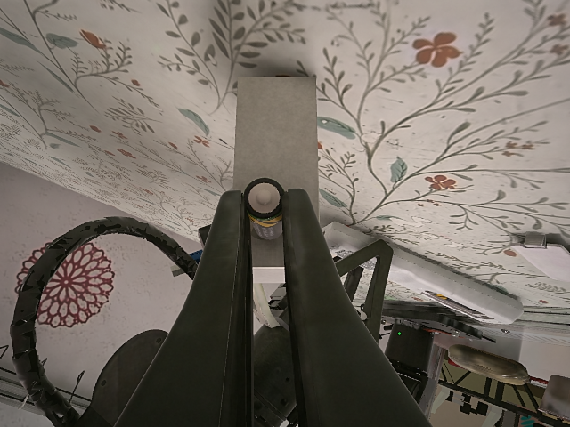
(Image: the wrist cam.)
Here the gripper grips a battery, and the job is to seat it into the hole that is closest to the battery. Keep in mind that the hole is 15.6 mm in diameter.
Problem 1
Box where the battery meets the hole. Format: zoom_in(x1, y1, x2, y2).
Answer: zoom_in(220, 170, 320, 270)
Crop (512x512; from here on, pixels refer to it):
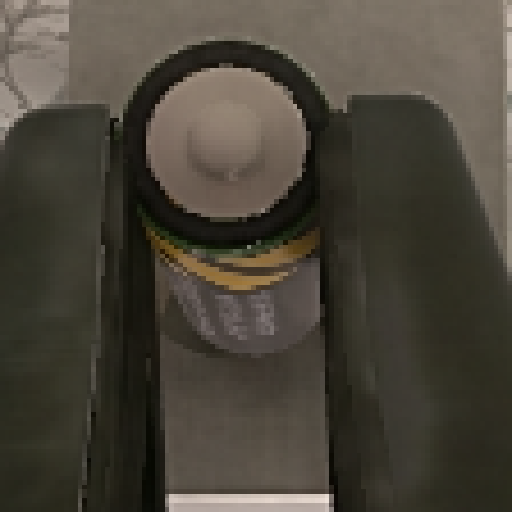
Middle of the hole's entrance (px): (236, 249)
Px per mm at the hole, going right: 14.6
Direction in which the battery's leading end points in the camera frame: [-0.01, 0.18, 0.98]

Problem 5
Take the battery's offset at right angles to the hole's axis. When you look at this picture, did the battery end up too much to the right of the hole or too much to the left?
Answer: right

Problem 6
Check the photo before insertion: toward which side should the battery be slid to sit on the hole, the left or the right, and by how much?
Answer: The left, 0.8 mm
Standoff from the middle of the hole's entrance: 1.2 mm

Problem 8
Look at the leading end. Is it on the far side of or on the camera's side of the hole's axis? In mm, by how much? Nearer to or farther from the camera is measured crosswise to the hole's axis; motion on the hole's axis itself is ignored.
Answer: Camera's side, 2.8 mm

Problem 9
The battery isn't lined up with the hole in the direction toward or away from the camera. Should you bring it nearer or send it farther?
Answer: Farther
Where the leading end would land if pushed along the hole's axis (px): (255, 286)

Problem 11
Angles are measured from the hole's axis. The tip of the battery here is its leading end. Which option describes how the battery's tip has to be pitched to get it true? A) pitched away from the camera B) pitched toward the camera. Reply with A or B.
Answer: B
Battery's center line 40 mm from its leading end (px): (229, 157)
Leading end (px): (254, 281)
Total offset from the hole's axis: 3.0 mm
